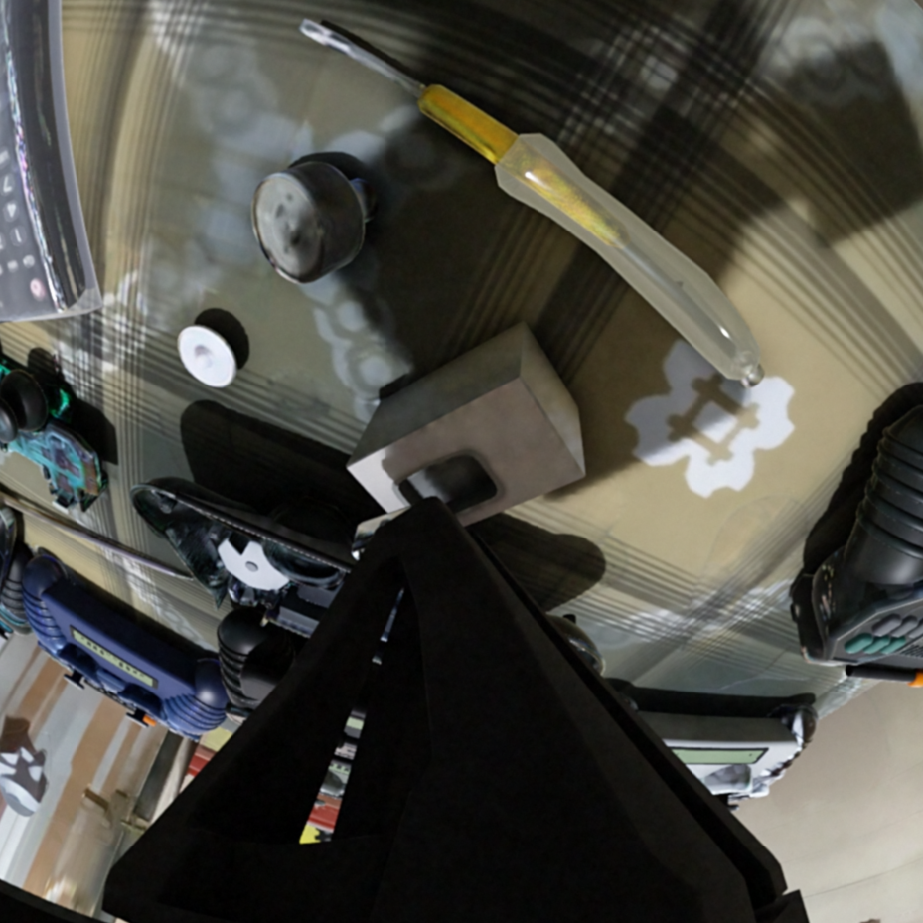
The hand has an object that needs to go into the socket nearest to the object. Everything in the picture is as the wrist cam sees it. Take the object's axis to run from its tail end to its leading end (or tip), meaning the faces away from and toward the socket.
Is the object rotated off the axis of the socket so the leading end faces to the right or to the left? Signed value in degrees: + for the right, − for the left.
2
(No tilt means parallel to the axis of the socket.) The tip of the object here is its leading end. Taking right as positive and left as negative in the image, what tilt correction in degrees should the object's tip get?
-2°
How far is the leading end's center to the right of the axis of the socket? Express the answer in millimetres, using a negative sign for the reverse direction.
-6.3
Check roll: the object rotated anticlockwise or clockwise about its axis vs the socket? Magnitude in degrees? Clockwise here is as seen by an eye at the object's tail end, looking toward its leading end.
0°
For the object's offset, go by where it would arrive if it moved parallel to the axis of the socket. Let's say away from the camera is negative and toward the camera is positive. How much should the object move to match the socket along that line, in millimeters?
-2.8 mm
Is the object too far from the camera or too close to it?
Too close to the camera, by 2.8 mm.
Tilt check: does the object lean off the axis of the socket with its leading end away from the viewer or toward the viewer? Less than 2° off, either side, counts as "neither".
Toward
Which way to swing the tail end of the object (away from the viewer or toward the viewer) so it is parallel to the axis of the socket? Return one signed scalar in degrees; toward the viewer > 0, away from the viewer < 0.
6
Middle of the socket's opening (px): (446, 488)
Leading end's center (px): (404, 528)
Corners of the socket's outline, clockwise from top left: (391, 484), (467, 447), (502, 493), (427, 524)
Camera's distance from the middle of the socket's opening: 11.5 cm
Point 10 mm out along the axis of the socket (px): (438, 518)
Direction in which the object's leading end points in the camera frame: [0.19, -0.65, 0.74]
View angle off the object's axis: 53°
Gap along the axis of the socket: 18.5 mm
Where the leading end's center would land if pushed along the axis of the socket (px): (422, 472)
